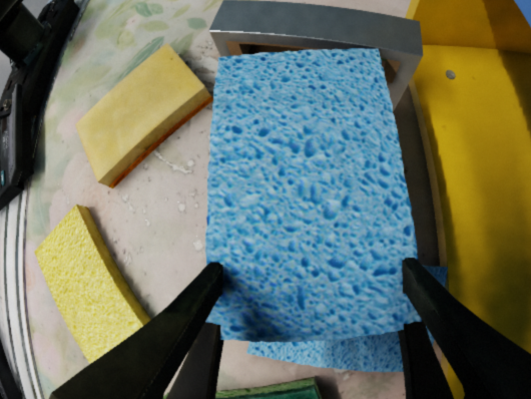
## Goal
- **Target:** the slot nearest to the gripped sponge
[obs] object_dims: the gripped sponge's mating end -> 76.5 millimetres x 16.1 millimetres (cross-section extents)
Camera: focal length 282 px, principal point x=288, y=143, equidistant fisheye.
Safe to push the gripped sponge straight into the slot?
No. Tilt the gripped sponge's back end 13 deg to the left and 4 deg away from the viewer, pivoting on its leading end. Move the gripped sponge 6.2 mm to the right and 9.2 mm away from the viewer. Then push it straight in.
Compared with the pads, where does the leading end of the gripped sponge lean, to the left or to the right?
left
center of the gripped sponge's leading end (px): x=298, y=60
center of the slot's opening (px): x=311, y=59
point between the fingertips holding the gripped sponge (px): x=311, y=270
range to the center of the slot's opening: 15.1 cm
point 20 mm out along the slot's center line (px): x=304, y=91
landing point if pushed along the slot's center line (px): x=301, y=46
